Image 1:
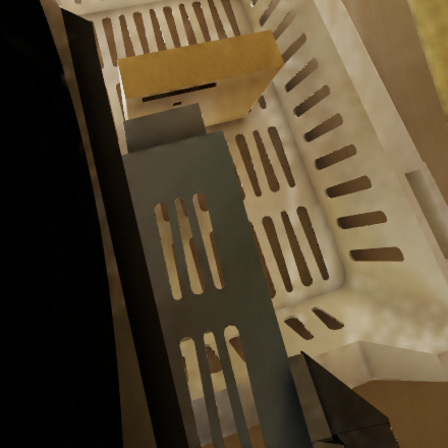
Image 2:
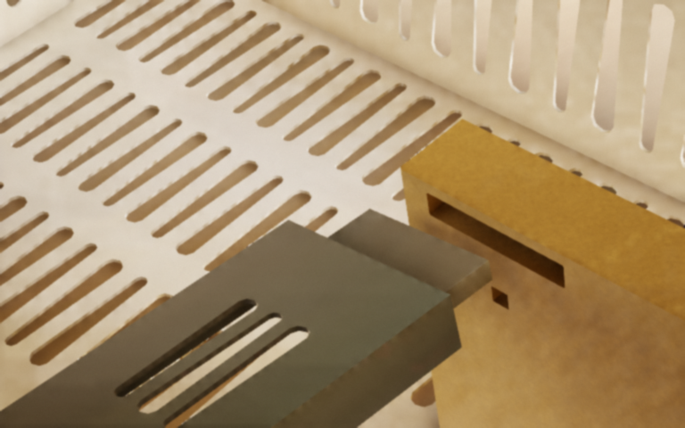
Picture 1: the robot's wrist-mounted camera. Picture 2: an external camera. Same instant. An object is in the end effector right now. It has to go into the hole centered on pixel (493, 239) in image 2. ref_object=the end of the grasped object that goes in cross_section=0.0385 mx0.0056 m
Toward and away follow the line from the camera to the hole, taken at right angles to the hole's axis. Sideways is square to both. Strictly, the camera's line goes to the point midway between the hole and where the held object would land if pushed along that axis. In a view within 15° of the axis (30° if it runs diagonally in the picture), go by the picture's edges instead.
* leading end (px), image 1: [161, 113]
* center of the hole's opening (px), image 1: [180, 91]
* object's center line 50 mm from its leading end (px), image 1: [184, 219]
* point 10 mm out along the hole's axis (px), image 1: [185, 110]
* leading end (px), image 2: [428, 243]
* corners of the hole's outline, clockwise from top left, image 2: [426, 192], [563, 266], [565, 288], [429, 214]
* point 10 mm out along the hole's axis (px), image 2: [463, 264]
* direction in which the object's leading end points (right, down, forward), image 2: [0.73, -0.49, 0.48]
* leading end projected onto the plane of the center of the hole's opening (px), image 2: [454, 222]
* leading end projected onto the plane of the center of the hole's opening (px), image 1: [157, 97]

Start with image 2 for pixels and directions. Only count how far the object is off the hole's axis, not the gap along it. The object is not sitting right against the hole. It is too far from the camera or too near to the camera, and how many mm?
Too far from the camera, by 8 mm.

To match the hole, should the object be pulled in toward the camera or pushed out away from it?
Pulled in

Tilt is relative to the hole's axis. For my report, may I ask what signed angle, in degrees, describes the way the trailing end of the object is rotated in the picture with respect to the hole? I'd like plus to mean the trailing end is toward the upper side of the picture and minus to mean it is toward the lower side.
+3°

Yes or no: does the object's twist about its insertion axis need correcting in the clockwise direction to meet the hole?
Yes

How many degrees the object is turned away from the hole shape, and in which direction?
9° counterclockwise

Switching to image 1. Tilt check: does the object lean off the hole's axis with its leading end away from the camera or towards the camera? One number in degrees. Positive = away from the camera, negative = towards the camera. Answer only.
+3

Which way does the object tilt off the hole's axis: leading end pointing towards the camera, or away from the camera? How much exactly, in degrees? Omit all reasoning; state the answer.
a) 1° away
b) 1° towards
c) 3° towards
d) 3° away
d
